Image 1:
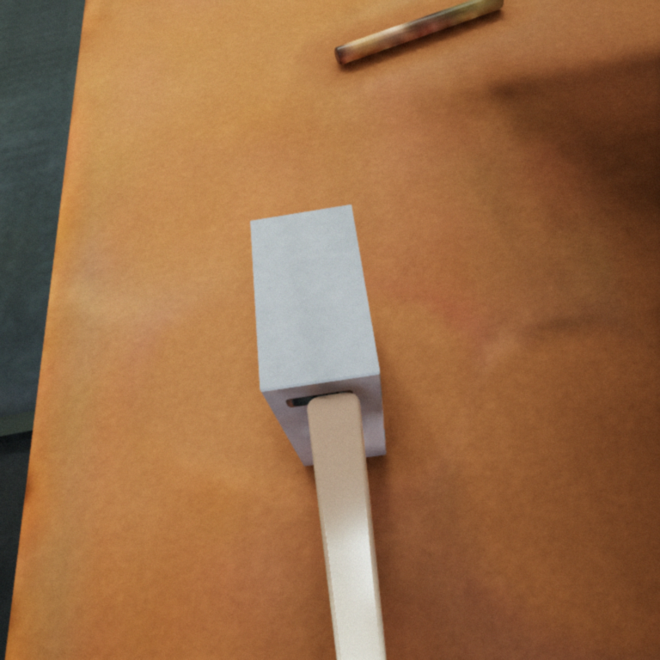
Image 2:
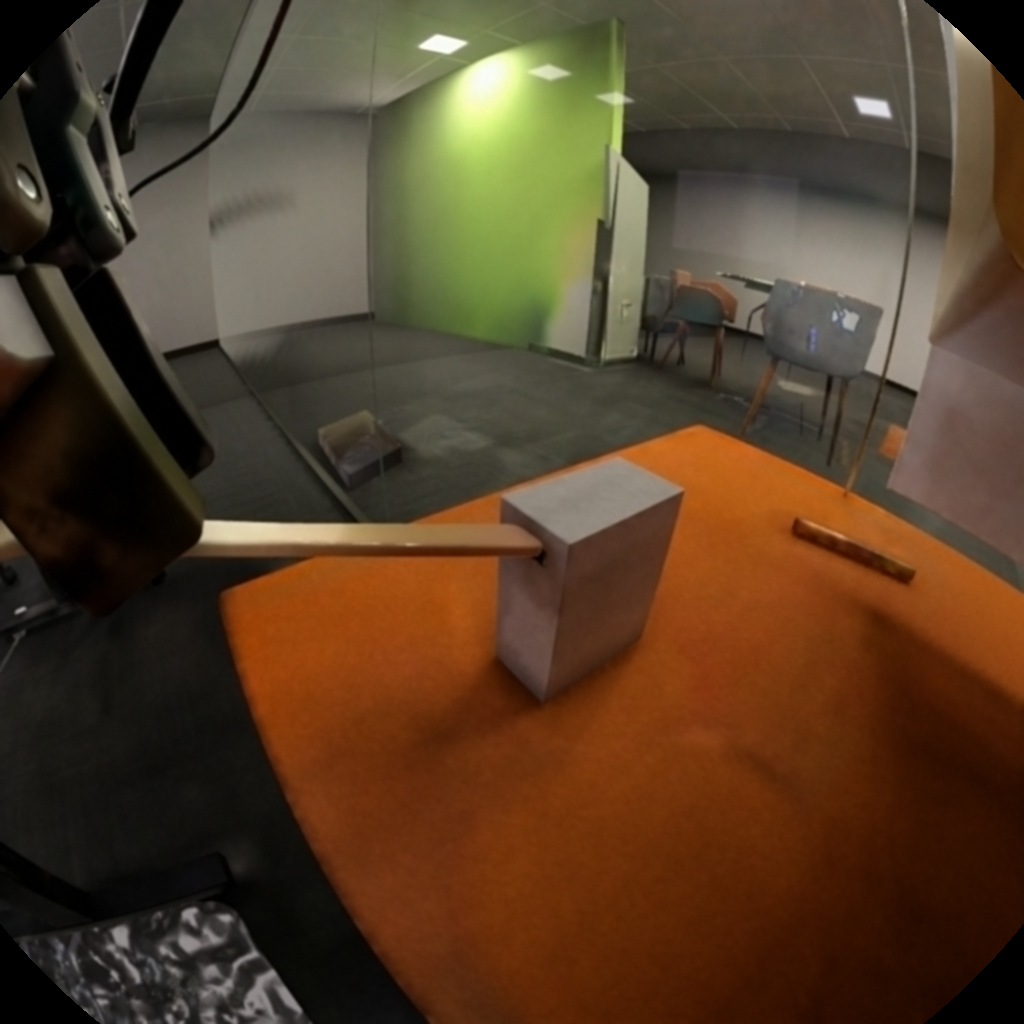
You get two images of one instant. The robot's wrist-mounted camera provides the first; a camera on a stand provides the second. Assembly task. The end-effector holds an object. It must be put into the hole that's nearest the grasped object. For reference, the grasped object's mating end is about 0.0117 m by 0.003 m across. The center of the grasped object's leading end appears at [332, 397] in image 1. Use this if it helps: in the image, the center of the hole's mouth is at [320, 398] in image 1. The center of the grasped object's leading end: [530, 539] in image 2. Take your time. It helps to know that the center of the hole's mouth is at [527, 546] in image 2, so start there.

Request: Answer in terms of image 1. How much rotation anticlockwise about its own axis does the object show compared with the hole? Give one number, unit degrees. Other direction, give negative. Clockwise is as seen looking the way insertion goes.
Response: 0

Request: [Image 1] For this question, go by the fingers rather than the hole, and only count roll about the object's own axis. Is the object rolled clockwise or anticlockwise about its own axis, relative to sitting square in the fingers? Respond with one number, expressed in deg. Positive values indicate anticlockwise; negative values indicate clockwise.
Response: 1

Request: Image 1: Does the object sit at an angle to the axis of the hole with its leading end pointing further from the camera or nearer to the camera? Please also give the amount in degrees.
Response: 21° further

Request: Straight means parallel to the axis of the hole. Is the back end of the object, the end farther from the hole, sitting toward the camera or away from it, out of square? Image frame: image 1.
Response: Toward the camera

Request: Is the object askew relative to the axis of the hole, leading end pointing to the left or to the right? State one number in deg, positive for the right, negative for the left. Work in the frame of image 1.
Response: 1

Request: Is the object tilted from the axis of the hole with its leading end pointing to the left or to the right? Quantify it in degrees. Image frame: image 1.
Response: 1° right

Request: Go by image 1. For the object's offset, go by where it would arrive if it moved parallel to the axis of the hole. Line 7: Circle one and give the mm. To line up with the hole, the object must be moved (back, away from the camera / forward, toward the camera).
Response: Back, away from the camera, 5 mm

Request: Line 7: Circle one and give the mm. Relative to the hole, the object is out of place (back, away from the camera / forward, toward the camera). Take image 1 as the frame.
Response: Forward, toward the camera, 5 mm

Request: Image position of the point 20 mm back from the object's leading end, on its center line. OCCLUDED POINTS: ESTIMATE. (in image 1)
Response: [340, 471]

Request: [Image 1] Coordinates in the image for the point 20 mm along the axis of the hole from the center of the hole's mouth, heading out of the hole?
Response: [329, 484]

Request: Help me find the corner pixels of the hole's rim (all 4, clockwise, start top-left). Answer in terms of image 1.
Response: [290, 399], [347, 391], [348, 398], [293, 406]

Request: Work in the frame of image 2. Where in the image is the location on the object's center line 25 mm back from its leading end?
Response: [447, 540]

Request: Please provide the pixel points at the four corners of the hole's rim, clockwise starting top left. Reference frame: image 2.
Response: [511, 527], [544, 551], [542, 566], [511, 541]

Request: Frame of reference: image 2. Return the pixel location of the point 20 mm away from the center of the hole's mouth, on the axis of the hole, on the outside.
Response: [461, 573]

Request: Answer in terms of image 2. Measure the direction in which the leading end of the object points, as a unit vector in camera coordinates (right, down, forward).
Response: [0.71, 0.04, 0.70]

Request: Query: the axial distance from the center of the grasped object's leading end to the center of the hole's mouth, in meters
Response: 0.002

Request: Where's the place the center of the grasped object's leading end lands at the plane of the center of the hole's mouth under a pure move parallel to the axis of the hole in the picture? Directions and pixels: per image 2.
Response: [536, 537]

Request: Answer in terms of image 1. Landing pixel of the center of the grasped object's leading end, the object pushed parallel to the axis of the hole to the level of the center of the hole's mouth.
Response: [331, 389]

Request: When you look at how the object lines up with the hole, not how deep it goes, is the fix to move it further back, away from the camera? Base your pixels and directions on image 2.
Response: Yes

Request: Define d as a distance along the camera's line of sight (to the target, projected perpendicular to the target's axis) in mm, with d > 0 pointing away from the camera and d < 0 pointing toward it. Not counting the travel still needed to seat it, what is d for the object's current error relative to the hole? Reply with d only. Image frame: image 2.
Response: -6
